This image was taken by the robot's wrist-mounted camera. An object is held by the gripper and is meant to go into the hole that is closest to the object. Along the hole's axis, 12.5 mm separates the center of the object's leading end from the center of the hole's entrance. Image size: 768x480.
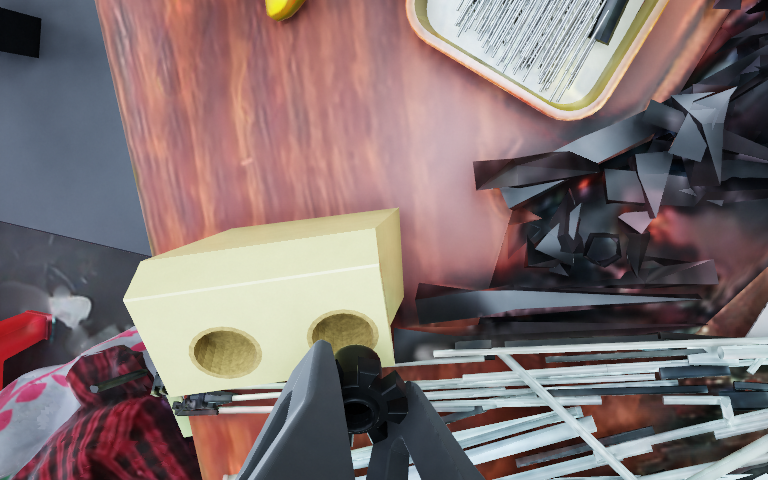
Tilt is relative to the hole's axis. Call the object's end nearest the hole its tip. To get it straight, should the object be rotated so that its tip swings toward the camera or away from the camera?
Toward the camera

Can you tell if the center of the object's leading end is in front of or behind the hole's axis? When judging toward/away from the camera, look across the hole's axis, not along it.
in front

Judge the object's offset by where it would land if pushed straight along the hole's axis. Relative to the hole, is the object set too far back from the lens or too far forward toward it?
Too far forward toward the lens, 2.3 mm.
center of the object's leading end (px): (355, 361)
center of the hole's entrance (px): (342, 336)
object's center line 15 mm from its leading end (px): (355, 402)
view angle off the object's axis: 41 degrees
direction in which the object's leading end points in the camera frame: [-0.04, -0.49, 0.87]
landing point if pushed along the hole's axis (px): (354, 330)
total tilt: 5 degrees
